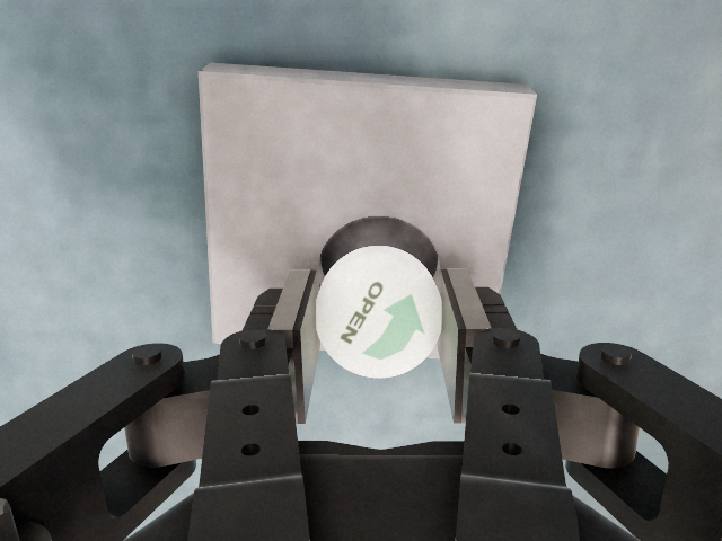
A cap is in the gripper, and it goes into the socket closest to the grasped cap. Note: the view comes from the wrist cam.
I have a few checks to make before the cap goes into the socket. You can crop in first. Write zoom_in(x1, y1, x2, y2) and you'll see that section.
zoom_in(260, 150, 530, 420)
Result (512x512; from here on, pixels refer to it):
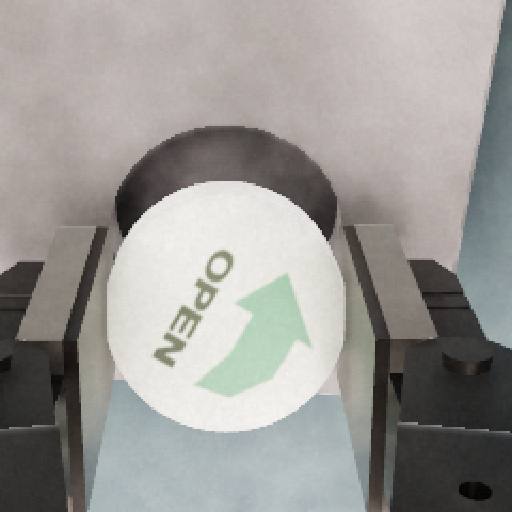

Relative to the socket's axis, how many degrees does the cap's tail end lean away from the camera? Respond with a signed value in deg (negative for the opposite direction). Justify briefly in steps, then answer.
If it were straight, the cap would be seen about 30° from end-on
It's seen about 11° from end-on
Its tail end leans 30 - 11 = 19° towards the camera, so its leading end points away from the camera
Final answer: -19

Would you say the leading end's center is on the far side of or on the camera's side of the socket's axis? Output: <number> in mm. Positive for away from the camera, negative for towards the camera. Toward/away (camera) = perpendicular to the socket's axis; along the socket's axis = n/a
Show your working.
Leading end at x=224, y=295, socket at x=225, y=232
Gap along the axis ≈ 7.0 mm
Pushed straight in, it lands at x=225, y=270
Its miss has a component of 37.9 px away from the camera
Scale that way ≈ 6.13 px/mm
Offset = 37.9 / 6.13 = 6.2 mm
Final answer: 6.2
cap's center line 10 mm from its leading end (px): x=225, y=309
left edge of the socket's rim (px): x=110, y=231
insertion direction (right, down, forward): [0.03, -0.45, 0.89]
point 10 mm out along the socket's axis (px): x=225, y=266
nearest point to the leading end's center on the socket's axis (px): x=225, y=256
